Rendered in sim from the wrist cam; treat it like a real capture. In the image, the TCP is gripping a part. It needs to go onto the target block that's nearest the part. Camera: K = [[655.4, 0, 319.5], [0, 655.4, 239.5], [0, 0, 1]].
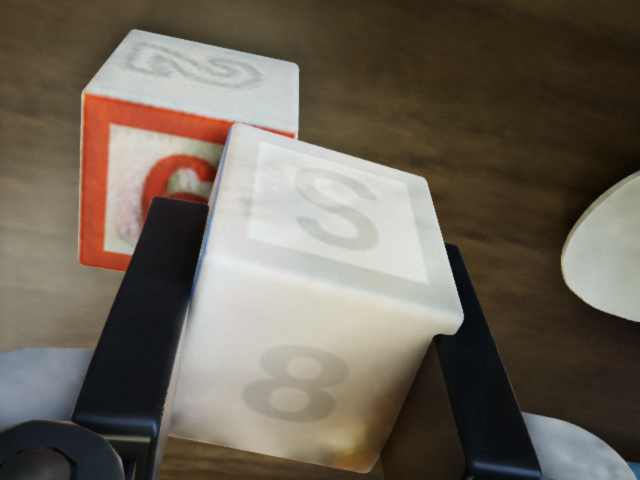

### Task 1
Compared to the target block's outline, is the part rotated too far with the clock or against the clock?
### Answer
with

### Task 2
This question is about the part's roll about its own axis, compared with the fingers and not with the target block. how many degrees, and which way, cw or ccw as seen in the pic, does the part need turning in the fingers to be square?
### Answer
6° ccw

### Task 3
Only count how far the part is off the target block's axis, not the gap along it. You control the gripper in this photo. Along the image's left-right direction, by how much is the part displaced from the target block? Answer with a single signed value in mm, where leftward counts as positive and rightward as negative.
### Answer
-18.0 mm

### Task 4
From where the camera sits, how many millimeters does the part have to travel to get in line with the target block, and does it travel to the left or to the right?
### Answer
18.0 mm, to the left

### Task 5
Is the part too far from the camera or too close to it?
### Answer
Too far from the camera, by 1.0 mm.

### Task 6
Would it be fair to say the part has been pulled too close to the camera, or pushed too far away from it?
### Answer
pushed

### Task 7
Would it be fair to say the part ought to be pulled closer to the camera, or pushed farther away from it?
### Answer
pulled
